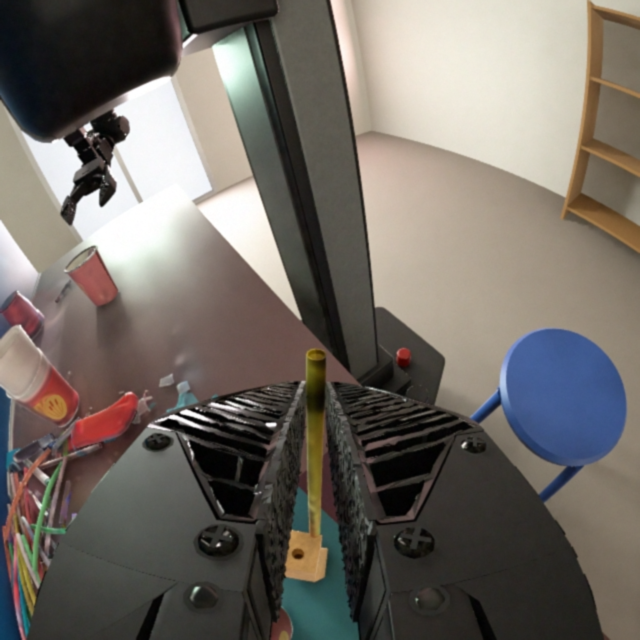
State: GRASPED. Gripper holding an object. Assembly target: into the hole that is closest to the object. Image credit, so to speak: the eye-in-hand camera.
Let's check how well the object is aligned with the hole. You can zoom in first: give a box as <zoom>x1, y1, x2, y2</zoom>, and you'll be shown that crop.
<zoom>260, 480, 360, 580</zoom>
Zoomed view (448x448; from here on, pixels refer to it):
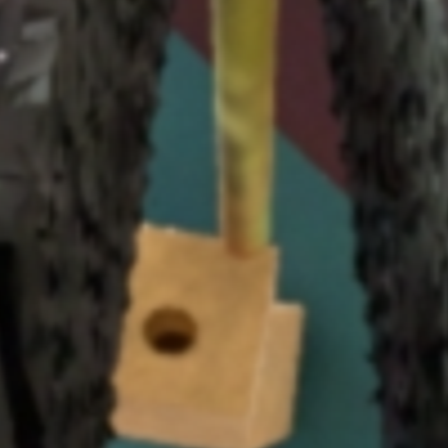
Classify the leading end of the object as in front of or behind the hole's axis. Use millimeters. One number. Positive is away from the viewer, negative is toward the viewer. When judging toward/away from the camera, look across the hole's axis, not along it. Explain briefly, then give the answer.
Leading end at (245, 239), hole at (169, 330)
Gap along the axis ≈ 5.7 mm
Pushed straight in, it lands at (245, 252)
Its miss has a component of 75.7 px away from the viewer
Scale that way ≈ 6.95 px/mm
Offset = 75.7 / 6.95 = 10.9 mm
Final answer: +10.9
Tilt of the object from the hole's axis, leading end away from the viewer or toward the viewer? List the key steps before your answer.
If it were straight, the object would be seen about 18° from end-on
It's seen about 23° from end-on
Its rear end leans 23 - 18 = 5° away from the viewer, so its leading end points toward the viewer
Final answer: Toward
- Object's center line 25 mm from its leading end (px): (246, 158)
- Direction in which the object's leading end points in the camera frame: [-0.02, 0.88, 0.47]
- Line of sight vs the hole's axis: 14°
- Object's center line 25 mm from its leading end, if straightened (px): (247, 175)
